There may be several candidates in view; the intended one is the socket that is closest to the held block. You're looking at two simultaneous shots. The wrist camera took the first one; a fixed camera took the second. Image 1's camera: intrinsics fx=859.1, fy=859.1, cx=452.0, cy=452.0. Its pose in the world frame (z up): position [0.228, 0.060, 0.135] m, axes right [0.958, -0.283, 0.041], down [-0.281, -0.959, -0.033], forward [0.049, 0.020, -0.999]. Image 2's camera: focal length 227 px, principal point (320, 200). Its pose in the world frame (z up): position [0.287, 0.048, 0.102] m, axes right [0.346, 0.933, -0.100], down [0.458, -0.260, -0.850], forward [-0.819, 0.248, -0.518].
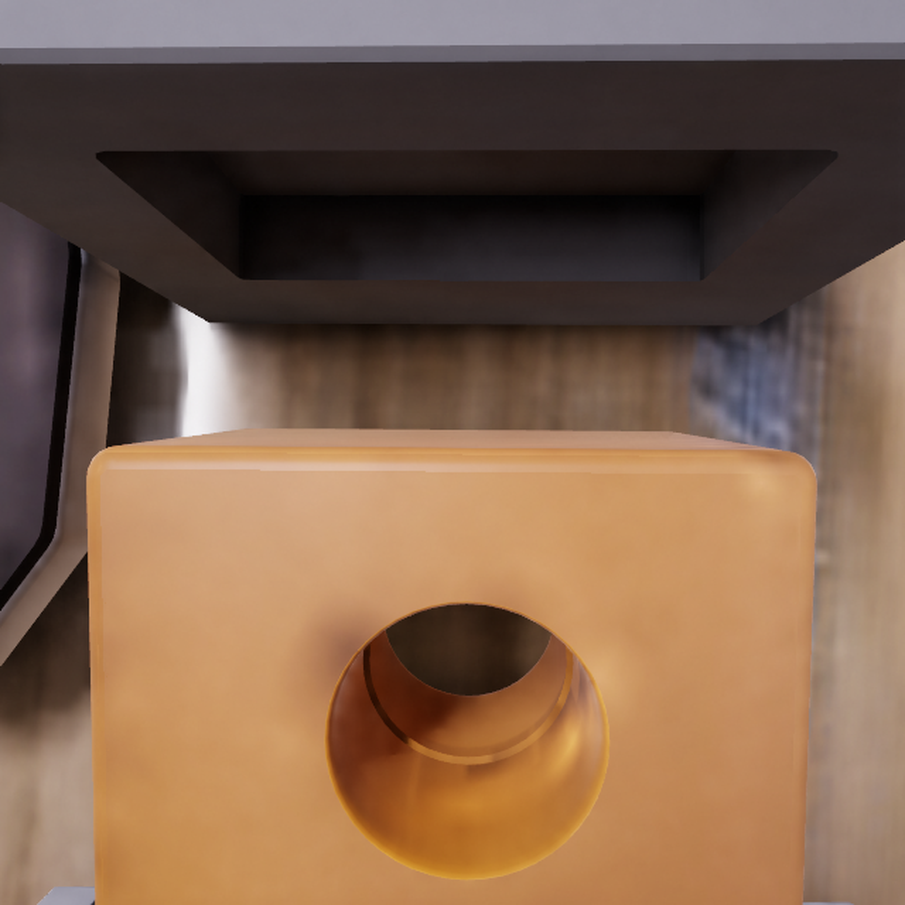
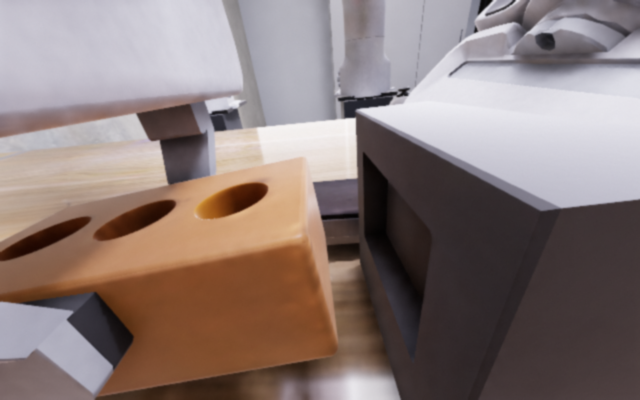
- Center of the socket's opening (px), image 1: (466, 231)
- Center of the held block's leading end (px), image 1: (453, 437)
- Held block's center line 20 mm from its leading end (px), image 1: (452, 648)
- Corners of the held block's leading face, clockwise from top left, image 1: (80, 446), (230, 427), (686, 431), (823, 452)
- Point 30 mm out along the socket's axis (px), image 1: (462, 543)
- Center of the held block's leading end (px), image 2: (319, 235)
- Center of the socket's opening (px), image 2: (382, 235)
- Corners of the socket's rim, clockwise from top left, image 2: (362, 150), (433, 233), (413, 365), (364, 235)
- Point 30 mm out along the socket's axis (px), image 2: (289, 245)
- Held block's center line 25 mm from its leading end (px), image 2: (244, 249)
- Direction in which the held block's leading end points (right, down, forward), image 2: [0.98, -0.20, -0.05]
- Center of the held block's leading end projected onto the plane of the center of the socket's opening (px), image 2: (382, 227)
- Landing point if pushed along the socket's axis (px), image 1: (456, 224)

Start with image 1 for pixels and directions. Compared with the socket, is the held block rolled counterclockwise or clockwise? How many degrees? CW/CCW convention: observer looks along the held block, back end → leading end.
1° clockwise

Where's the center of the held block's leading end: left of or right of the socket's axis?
Left

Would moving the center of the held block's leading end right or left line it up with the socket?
Right

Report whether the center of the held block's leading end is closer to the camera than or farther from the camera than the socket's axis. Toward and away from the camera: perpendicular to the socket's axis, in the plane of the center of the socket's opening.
Closer

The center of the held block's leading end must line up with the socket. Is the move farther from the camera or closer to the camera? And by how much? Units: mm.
2.2 mm farther

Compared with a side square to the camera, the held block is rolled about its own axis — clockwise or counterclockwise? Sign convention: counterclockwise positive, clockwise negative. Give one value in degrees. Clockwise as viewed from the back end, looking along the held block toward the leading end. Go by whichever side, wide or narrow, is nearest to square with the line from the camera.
1

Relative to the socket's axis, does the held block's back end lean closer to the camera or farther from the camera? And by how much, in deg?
6° farther

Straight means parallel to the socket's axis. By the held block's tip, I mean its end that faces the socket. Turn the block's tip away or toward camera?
away
